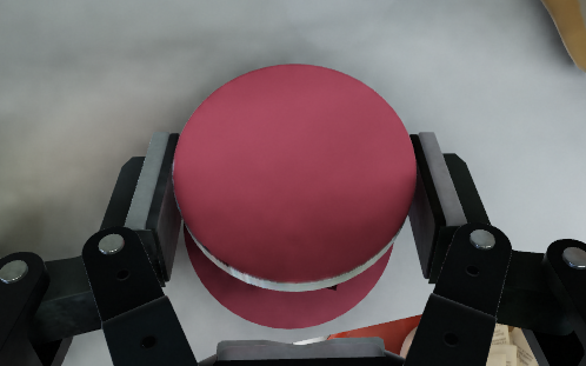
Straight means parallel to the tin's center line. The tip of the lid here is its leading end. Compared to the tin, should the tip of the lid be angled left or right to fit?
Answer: Left.
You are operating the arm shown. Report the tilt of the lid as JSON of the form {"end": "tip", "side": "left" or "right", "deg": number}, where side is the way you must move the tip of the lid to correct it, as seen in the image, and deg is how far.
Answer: {"end": "tip", "side": "left", "deg": 6}
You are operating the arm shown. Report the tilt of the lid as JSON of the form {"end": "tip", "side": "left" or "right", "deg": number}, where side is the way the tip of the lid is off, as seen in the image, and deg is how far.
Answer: {"end": "tip", "side": "right", "deg": 6}
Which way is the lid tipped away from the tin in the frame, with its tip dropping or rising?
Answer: dropping
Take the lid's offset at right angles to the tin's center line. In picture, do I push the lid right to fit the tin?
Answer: Yes
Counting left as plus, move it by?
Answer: -0.8 mm
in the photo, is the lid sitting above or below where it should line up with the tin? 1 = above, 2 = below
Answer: 1
